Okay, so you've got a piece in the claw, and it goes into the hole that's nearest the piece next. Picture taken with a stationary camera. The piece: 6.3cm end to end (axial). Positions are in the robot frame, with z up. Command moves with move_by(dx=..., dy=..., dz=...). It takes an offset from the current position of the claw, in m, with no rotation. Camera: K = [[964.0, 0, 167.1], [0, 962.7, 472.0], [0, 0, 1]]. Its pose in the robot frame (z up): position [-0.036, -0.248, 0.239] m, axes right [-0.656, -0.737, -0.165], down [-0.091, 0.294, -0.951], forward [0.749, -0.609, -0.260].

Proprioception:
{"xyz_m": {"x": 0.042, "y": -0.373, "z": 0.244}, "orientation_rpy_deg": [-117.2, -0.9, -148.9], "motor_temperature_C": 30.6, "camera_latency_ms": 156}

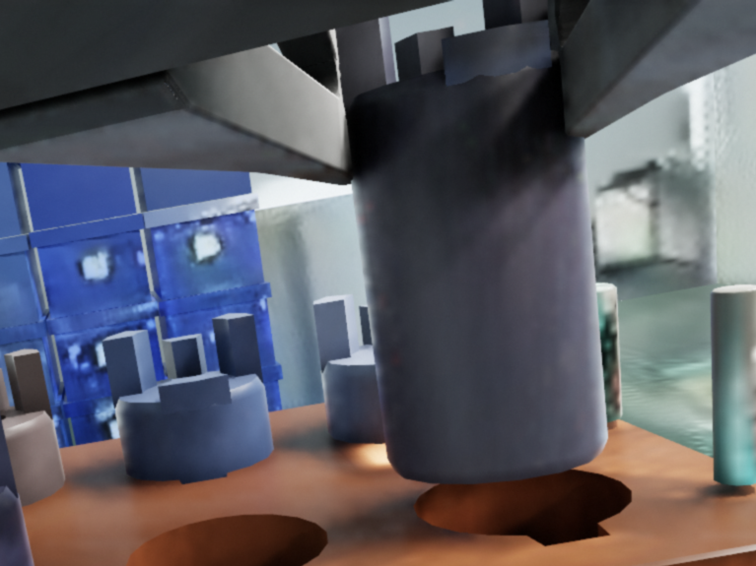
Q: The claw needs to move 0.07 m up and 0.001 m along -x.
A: move_by(dx=-0.001, dy=0.000, dz=0.070)
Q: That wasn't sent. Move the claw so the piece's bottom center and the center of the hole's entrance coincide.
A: move_by(dx=-0.004, dy=-0.001, dz=-0.007)
